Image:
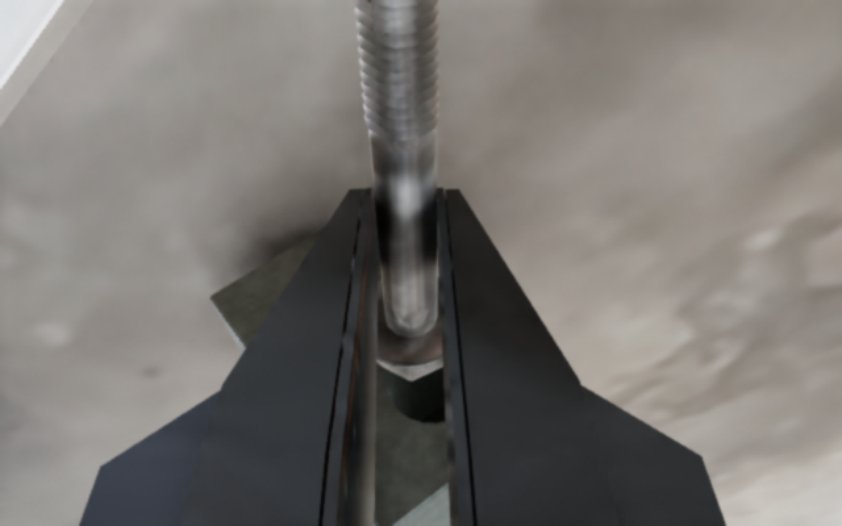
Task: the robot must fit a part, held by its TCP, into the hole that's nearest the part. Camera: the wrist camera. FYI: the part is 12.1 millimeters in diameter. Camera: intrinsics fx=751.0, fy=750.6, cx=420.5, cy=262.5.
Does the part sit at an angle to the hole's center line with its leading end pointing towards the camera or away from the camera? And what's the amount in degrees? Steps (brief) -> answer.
If it were straight, the part would be seen about 39° from end-on
It's seen about 35° from end-on
Its back end leans 39 - 35 = 4° towards the camera, so its leading end points away from the camera
Answer: 4° away
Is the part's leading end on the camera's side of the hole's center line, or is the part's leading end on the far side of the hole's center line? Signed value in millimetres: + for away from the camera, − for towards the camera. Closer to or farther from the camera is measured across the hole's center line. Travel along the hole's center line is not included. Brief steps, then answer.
Leading end at [412, 347], hole at [436, 379]
Gap along the axis ≈ 18.3 mm
Pushed straight in, it lands at [440, 436]
Its miss has a component of 55.5 px towards the camera
Scale that way ≈ 6.5 px/mm
Offset = 55.5 / 6.5 = 8.5 mm
Answer: -8.5
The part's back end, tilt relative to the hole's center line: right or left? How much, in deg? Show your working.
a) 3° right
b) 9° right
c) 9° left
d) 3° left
Leading end at [412, 347]
30 mm back along its center line: [407, 123]
If it were straight, that would be at [341, 119]
The difference has a component of 60.9 px right
At about 12.67 px/mm, that's 60.9 / 12.67 = 4.8 mm
Its back end leans asin(4.8 / 30) = 9° that way, so its leading end points left
Answer: b
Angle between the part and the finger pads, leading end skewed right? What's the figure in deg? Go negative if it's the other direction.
-1
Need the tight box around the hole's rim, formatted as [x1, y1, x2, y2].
[387, 339, 487, 422]
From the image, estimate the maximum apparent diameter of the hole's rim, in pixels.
101
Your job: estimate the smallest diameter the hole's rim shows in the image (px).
82
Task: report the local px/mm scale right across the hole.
7.5
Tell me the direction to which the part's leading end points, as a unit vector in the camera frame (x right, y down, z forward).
[0.01, 0.67, 0.75]
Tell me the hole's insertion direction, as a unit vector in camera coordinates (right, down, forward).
[0.18, 0.69, 0.70]
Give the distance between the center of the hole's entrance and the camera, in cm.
10.1 cm
